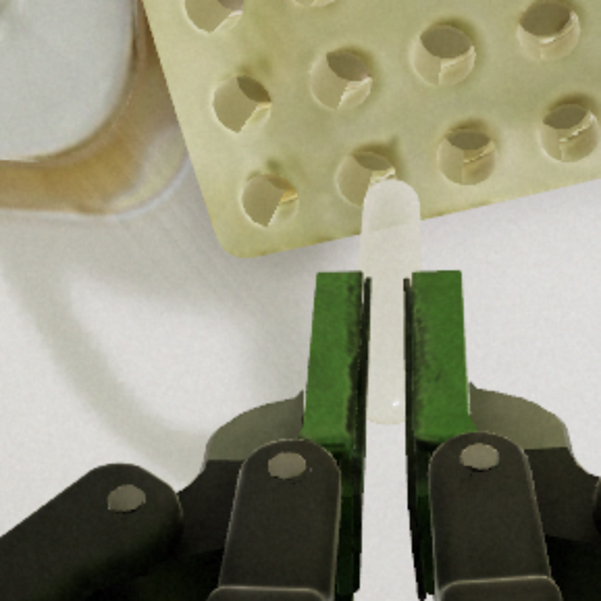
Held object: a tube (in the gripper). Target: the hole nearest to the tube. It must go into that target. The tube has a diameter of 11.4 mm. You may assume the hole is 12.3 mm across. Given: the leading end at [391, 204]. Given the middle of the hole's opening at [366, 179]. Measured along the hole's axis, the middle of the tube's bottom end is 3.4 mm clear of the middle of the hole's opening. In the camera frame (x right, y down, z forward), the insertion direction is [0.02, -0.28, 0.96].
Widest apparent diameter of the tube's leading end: 56 px
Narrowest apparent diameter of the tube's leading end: 51 px
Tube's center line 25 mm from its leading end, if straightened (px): [379, 258]
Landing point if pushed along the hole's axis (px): [393, 198]
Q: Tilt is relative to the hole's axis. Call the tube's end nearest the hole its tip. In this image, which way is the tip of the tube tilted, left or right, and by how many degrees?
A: Left, 4 degrees
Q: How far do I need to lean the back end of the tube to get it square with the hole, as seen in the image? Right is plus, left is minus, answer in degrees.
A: -4°
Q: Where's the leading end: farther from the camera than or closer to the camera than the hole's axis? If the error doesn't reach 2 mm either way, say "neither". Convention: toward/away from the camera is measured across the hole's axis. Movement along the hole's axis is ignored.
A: Farther
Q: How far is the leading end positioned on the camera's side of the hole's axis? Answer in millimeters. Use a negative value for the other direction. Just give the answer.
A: -2.5
